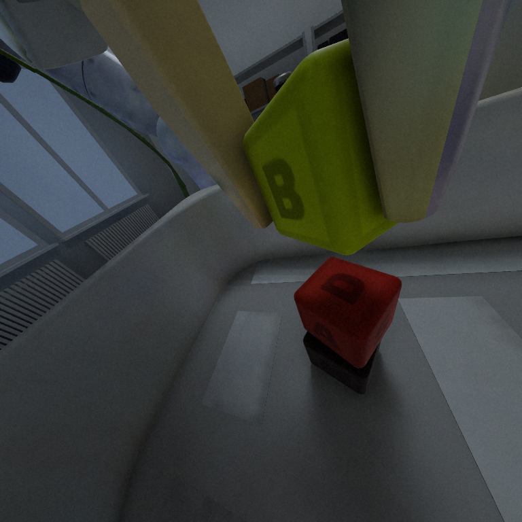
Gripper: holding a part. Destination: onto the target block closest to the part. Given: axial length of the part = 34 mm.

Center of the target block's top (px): (342, 285)
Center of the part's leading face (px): (344, 220)
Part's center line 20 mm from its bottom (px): (331, 152)
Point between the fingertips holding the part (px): (322, 210)
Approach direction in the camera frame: [0.32, 0.74, 0.59]
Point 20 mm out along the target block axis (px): (341, 250)
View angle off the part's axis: 67 deg
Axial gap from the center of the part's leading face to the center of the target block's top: 33.3 mm
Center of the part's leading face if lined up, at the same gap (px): (339, 219)
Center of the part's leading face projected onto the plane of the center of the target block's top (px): (346, 287)
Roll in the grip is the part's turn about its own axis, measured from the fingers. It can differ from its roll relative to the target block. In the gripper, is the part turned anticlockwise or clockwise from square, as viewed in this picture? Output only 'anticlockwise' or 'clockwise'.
clockwise
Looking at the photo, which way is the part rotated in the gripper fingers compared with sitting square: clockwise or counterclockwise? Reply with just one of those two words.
clockwise
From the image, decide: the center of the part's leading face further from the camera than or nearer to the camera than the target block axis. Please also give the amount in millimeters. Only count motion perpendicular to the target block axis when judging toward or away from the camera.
0.8 mm nearer
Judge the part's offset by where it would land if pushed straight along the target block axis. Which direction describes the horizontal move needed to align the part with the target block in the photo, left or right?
Left
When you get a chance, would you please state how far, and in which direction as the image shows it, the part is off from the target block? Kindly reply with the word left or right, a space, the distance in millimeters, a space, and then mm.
right 1.6 mm
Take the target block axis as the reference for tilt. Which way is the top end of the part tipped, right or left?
It's tipped left.
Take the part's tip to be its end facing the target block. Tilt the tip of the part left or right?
Left
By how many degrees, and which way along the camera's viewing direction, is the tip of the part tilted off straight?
7° toward the camera
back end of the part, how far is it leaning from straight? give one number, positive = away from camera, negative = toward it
+7°
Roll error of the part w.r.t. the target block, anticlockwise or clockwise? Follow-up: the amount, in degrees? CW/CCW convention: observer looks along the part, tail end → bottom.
13 deg clockwise
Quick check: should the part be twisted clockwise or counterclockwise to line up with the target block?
counterclockwise
